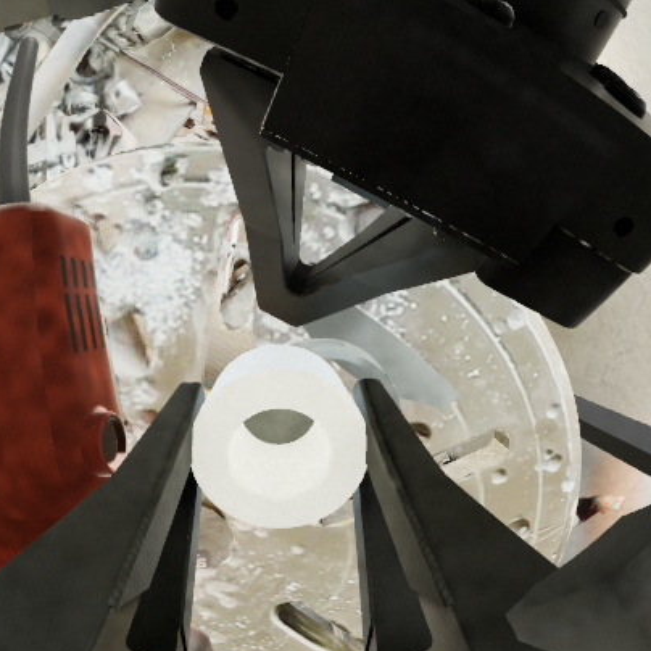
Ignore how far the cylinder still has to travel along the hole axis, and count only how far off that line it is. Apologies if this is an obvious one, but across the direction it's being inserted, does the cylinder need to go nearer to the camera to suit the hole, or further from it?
further
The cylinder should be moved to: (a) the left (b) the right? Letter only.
b
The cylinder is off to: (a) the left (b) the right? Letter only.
a
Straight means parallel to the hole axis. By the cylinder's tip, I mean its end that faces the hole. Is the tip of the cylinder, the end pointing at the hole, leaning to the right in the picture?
No
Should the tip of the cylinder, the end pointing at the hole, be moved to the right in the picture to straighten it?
Yes
